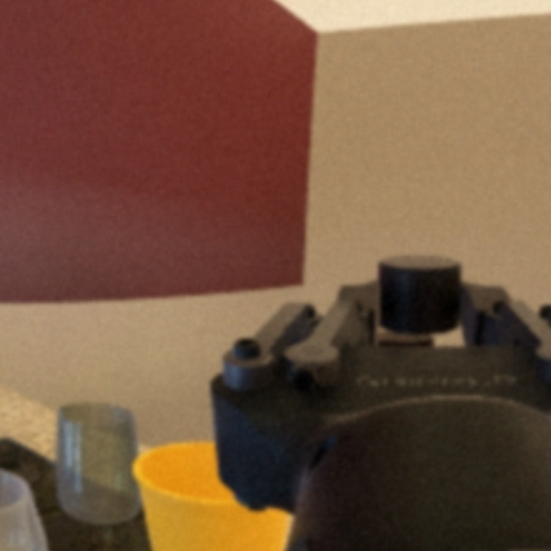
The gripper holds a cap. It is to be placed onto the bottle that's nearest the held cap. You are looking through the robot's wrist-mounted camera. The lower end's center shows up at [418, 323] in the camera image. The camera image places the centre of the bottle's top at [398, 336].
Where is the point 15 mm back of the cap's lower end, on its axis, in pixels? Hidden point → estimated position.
[419, 284]
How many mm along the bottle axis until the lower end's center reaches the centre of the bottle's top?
6 mm
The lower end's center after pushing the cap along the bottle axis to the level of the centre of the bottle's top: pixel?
[418, 338]
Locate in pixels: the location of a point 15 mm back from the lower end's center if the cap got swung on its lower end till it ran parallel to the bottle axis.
[420, 284]
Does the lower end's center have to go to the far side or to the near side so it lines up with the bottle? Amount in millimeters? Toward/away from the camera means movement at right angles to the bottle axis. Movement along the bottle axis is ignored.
Hard to tell from this view: somewhere between 15 mm to the near side and 10 mm to the far side. A closer look or another angle would help.
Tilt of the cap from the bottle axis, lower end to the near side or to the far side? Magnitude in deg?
8 degrees to the far side
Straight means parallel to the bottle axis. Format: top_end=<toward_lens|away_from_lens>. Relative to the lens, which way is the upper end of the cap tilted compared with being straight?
top_end=toward_lens
